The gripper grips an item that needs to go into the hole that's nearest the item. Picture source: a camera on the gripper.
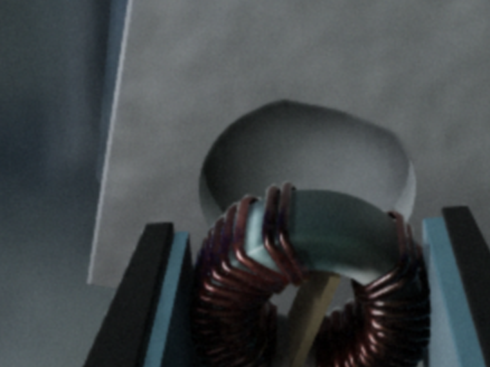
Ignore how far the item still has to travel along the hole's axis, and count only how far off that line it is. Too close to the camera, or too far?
Too close.

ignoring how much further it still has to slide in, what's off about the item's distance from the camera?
it's too close

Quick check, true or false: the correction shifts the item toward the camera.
False
